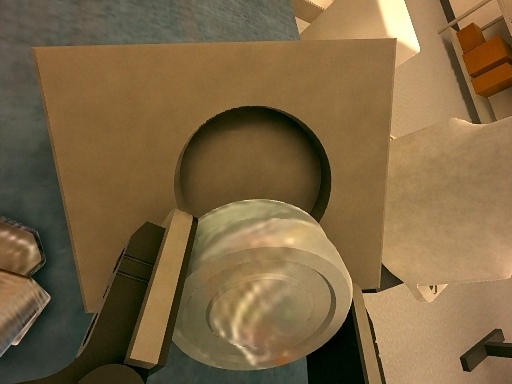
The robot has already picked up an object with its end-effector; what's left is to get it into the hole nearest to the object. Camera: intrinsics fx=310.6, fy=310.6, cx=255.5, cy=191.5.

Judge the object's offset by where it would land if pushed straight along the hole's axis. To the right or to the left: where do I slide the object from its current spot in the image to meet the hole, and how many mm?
To the right, 6.4 mm
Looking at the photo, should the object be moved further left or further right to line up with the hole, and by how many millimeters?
Further right, 6.4 mm
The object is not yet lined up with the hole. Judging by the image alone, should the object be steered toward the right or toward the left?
Toward the right
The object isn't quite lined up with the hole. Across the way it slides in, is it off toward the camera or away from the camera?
away
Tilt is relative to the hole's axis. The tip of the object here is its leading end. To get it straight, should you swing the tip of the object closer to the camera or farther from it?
farther
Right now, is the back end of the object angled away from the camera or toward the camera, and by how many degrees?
Away from the camera, 16 degrees
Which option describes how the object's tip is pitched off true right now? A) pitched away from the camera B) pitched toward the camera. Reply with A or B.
B
